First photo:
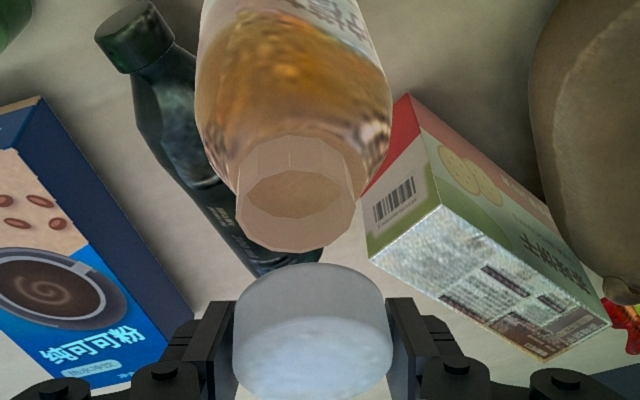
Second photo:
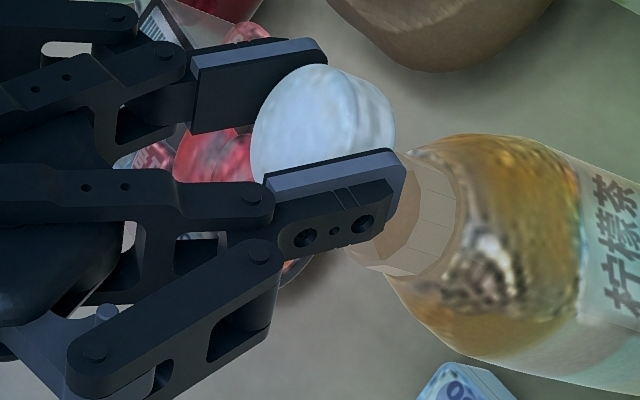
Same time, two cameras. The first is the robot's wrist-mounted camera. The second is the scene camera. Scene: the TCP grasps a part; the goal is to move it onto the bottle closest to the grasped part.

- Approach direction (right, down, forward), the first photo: [-0.06, -0.66, 0.75]
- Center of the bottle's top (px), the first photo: (295, 212)
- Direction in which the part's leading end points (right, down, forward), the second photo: [0.70, 0.23, 0.67]
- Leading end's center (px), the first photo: (309, 311)
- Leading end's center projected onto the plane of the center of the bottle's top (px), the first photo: (305, 244)
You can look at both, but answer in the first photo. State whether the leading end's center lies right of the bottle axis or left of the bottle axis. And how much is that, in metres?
0.002 m right
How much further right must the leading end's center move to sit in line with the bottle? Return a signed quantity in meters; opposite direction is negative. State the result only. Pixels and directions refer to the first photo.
-0.002
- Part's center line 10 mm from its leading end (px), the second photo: (316, 140)
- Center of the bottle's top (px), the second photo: (379, 209)
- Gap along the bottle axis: 0.024 m
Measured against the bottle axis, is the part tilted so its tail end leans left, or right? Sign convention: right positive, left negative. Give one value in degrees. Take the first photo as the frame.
0.9
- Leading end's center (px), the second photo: (342, 150)
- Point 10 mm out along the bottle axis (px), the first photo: (297, 238)
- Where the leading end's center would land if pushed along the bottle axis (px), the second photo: (403, 171)
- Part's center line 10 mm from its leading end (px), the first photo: (312, 343)
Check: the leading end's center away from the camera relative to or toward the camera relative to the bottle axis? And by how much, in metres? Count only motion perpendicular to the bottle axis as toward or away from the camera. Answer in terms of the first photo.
0.013 m away
